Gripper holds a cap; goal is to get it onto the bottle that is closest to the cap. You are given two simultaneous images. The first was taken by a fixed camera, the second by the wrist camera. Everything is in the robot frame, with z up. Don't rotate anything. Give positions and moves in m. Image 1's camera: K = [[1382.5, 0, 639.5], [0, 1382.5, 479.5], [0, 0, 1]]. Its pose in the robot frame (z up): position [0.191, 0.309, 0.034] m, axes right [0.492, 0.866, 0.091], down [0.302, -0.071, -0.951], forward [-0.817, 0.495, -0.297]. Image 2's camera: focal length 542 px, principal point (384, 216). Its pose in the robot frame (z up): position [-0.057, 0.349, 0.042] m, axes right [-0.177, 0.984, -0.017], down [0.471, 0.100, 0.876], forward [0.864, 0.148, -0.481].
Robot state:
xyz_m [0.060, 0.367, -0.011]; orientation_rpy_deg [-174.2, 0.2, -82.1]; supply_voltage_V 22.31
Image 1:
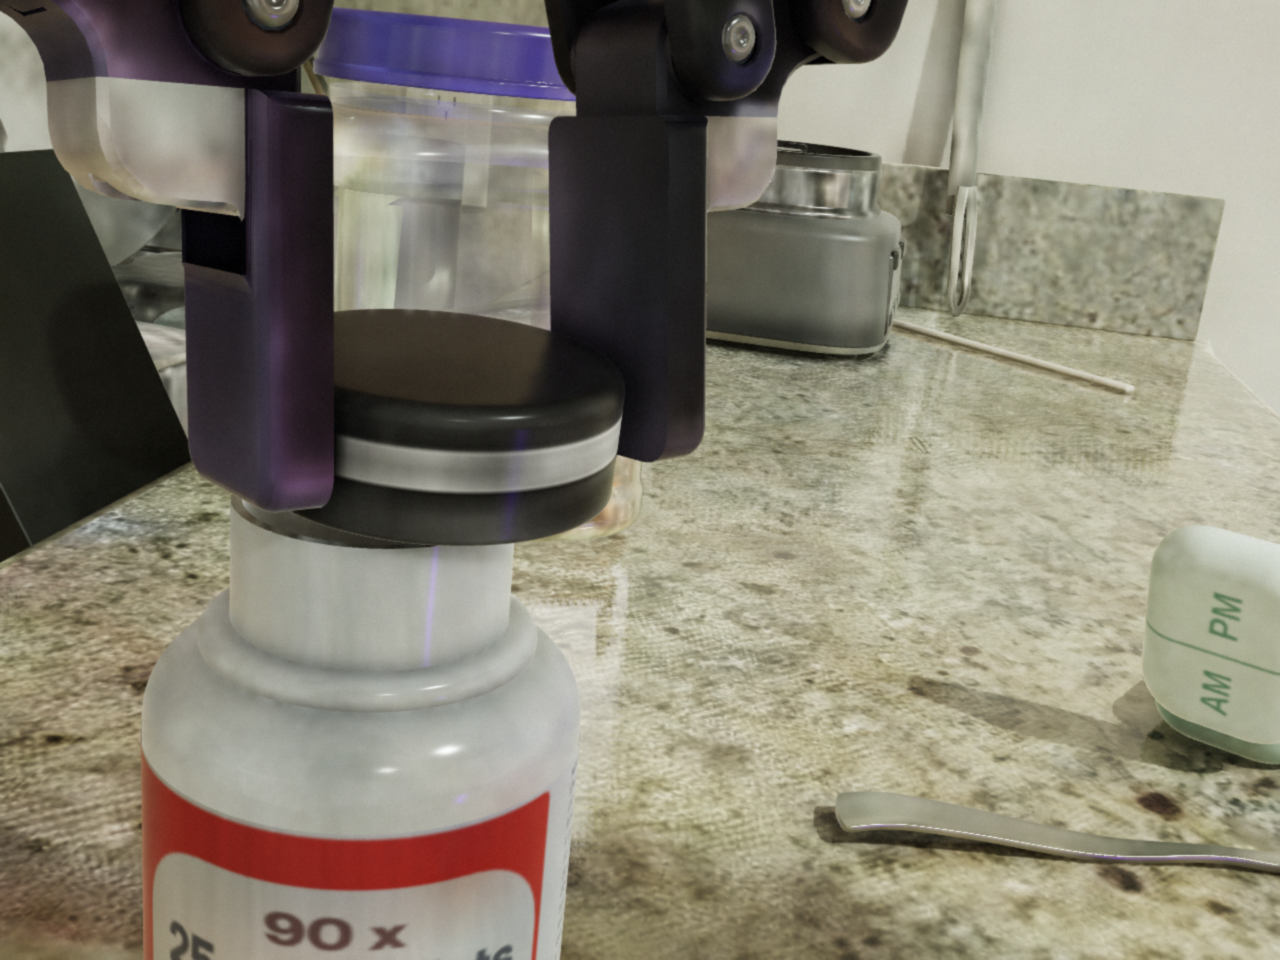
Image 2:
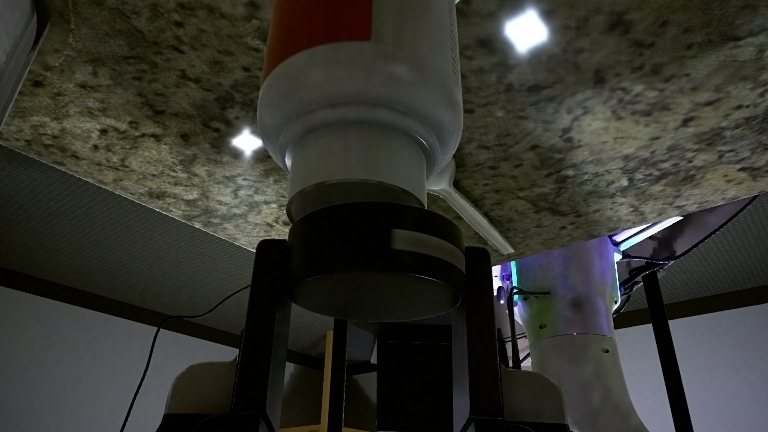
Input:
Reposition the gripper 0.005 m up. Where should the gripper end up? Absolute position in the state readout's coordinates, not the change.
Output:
[0.060, 0.367, -0.006]
